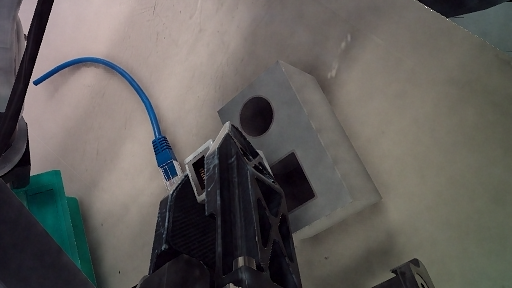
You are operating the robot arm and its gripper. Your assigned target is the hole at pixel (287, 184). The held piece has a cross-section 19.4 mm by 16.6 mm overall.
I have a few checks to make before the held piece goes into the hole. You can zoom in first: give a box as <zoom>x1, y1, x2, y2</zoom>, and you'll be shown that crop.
<zoom>180, 110, 340, 270</zoom>
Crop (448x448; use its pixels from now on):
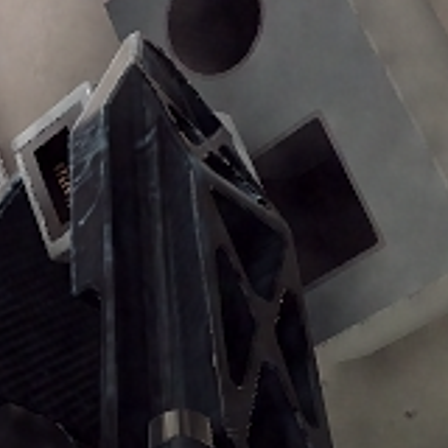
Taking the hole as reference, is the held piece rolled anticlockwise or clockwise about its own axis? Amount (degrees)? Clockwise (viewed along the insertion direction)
Anticlockwise, 1.6 degrees
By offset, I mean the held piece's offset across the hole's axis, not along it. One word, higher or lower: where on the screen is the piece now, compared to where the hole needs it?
higher
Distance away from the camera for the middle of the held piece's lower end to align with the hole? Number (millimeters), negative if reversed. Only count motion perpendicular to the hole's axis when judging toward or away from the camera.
-13.4
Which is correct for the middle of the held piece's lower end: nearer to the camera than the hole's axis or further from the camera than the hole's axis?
Further
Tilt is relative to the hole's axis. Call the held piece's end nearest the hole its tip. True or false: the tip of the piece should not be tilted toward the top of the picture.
False
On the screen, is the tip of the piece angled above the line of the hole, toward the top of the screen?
No
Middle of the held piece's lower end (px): [215, 190]
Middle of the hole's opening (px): [300, 207]
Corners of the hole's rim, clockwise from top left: [229, 176], [318, 115], [380, 242], [283, 298]
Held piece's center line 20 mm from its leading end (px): [137, 179]
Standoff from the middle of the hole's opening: 4.2 mm
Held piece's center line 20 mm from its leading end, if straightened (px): [136, 188]
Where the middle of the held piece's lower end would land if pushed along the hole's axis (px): [230, 191]
